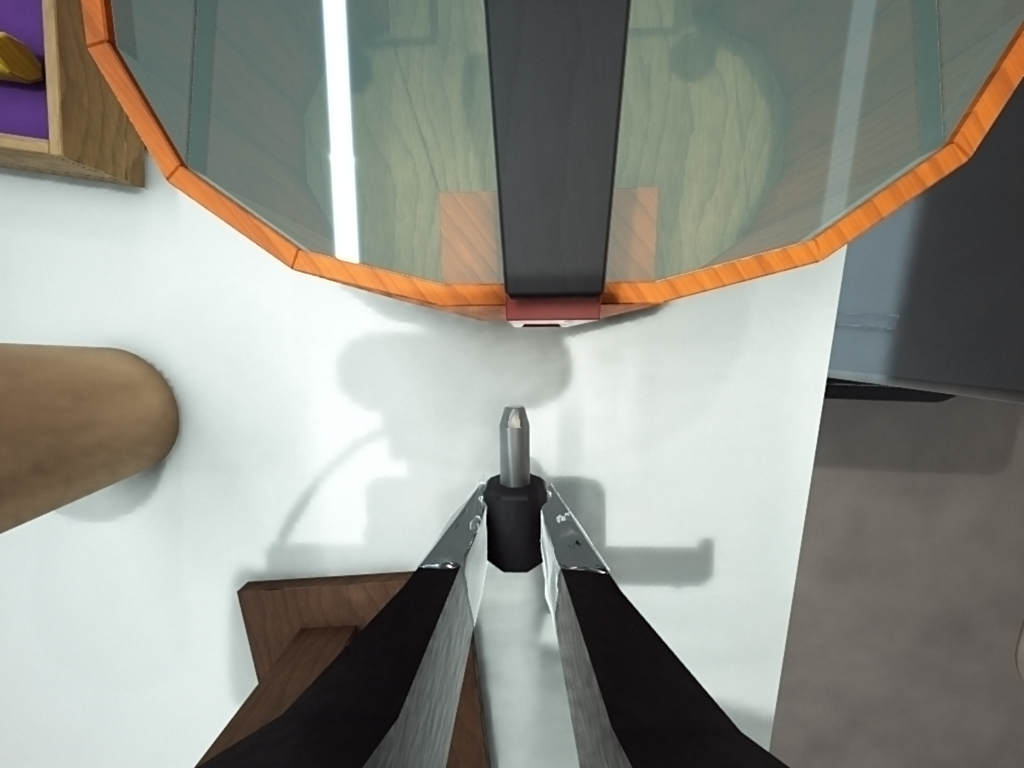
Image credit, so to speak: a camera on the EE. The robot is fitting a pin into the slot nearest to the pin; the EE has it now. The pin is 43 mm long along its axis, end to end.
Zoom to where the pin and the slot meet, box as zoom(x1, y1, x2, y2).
zoom(360, 260, 650, 550)
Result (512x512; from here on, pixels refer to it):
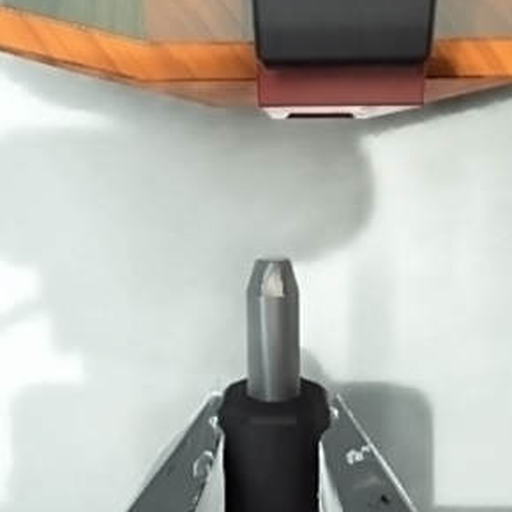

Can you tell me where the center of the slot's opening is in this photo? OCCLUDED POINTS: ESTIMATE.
(323, 114)

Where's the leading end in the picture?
(272, 257)

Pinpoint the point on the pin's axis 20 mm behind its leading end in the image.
(274, 384)

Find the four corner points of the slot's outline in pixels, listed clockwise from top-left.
(287, 112), (371, 111), (351, 116), (288, 117)

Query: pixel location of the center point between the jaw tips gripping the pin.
(275, 420)

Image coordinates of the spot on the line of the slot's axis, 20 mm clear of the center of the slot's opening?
(324, 252)

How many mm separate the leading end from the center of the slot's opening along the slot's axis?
21 mm

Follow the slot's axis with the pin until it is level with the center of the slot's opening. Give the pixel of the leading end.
(270, 116)

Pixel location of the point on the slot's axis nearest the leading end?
(324, 260)

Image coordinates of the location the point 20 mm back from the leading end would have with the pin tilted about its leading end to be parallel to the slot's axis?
(274, 382)

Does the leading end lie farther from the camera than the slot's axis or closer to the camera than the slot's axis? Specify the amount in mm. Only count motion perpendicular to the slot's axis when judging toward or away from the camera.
Can't tell exactly from this view: somewhere between 15 mm closer and 5 mm farther. A closer look or another angle would help.

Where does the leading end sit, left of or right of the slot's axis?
Left

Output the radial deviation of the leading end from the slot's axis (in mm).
8
